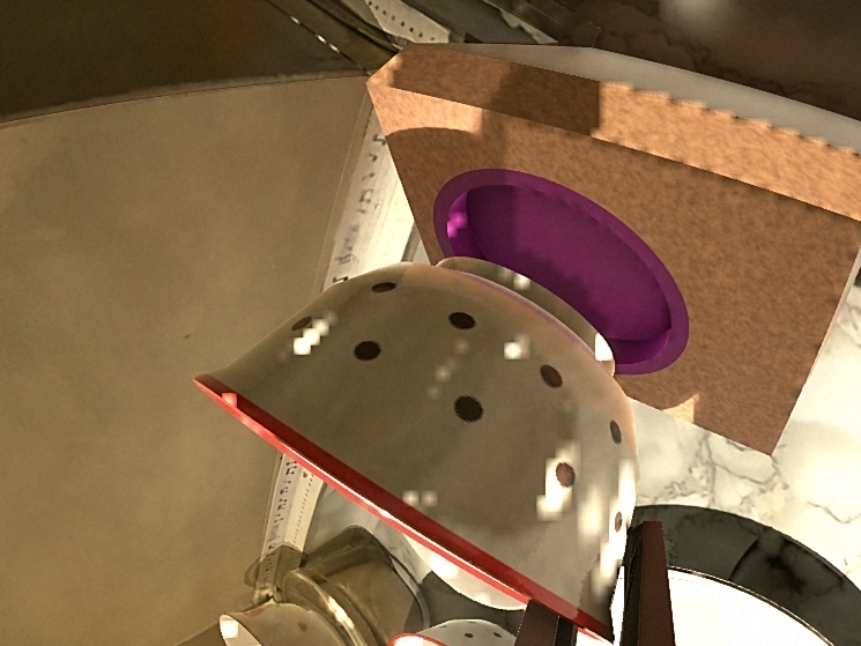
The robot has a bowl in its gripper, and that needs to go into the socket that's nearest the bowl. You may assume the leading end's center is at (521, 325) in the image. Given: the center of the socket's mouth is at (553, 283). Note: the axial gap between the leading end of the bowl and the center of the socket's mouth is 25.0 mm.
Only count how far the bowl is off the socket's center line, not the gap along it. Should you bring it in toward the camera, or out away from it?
Out away from it
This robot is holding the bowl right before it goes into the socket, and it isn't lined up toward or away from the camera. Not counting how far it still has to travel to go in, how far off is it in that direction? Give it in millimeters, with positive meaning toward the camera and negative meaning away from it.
+15.6 mm
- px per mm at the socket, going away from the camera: 1.7
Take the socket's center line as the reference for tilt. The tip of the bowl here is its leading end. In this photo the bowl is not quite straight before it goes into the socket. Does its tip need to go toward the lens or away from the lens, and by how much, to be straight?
Away from the lens, 5°
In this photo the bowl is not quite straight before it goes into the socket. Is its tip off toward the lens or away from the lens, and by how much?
Toward the lens, 5°
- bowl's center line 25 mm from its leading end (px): (471, 404)
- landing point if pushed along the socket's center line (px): (567, 258)
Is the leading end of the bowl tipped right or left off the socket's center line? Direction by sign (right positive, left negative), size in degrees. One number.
-2
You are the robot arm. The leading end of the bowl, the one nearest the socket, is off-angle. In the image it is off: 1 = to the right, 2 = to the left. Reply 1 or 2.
2
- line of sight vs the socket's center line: 60°
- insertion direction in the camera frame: [0.52, -0.72, 0.46]
